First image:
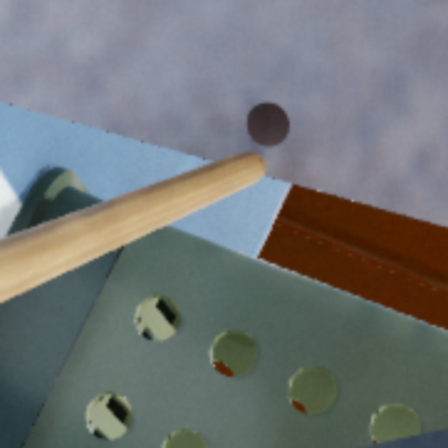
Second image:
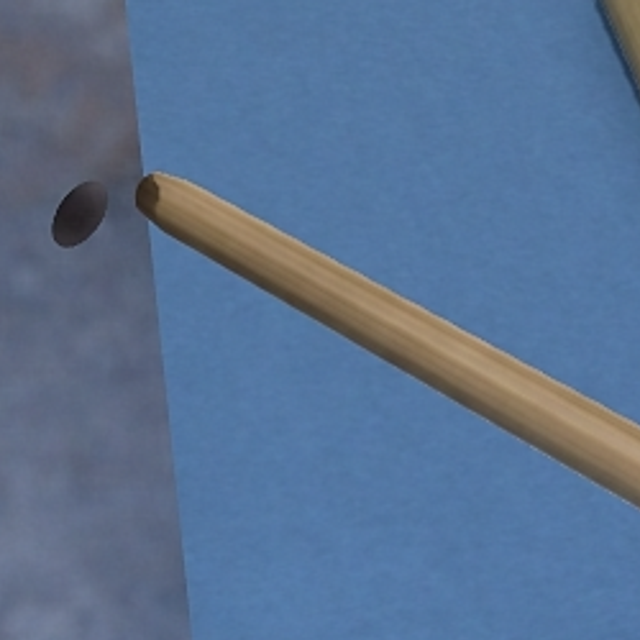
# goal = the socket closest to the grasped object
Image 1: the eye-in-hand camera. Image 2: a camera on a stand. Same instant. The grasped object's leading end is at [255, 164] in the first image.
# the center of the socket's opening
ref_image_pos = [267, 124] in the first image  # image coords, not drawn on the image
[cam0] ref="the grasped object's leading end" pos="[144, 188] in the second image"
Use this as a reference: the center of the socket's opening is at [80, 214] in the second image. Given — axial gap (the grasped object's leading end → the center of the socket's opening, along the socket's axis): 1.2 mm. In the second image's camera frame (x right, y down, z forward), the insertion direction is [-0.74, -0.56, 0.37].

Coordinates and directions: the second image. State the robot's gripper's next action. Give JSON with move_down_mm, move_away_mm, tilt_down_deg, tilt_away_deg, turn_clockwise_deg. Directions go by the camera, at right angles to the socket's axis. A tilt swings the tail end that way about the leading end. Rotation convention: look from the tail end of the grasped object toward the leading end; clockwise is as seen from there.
{"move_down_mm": 3.9, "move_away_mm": -2.7, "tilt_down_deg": 5, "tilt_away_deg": -1, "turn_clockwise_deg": 0}
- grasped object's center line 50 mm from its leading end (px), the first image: [95, 230]
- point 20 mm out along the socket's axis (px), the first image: [208, 130]
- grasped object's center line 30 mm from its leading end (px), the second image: [490, 383]
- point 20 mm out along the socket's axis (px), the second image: [290, 363]
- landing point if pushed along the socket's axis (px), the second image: [131, 179]
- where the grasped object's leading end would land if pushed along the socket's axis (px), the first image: [258, 164]
